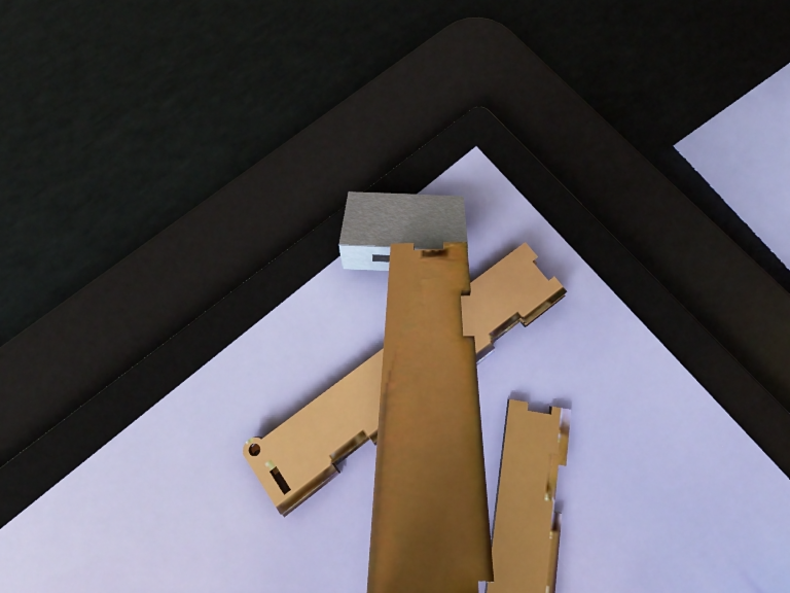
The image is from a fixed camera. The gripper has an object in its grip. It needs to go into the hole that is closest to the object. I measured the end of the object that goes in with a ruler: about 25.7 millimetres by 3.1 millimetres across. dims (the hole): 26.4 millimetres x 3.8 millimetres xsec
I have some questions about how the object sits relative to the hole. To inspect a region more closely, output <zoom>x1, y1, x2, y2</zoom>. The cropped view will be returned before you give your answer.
<zoom>170, 130, 620, 580</zoom>
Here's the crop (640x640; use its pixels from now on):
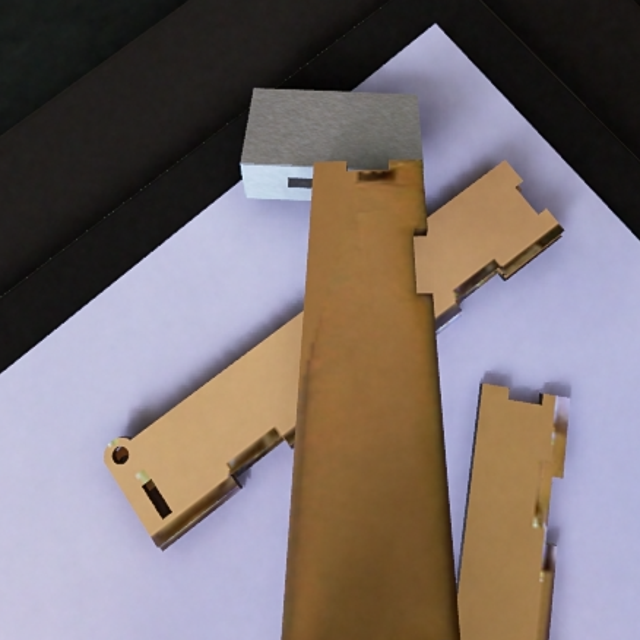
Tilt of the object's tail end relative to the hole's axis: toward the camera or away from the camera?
Away
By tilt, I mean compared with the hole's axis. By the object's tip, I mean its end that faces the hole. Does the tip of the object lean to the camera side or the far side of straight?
It leans to the camera side, by 2°.
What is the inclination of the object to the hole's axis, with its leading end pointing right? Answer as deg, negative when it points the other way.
0
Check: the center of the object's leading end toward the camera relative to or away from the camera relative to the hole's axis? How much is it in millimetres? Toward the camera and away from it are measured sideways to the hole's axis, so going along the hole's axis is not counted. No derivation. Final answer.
Toward, 10 mm
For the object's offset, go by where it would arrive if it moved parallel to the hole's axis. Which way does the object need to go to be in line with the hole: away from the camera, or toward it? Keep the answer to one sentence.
It needs to go away from the camera.
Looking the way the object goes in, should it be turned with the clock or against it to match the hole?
With it
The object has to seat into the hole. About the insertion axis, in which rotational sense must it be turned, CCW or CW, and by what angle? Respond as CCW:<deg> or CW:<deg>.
CW:6
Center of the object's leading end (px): (367, 164)
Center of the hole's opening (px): (339, 184)
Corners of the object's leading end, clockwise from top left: (313, 162), (422, 158), (421, 167), (315, 170)
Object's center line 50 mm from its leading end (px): (368, 362)
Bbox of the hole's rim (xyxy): [287, 177, 391, 191]
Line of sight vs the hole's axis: 47°
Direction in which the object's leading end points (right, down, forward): [0.05, -0.82, 0.58]
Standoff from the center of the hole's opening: 3 mm
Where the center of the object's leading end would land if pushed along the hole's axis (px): (367, 156)
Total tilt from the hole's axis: 2°
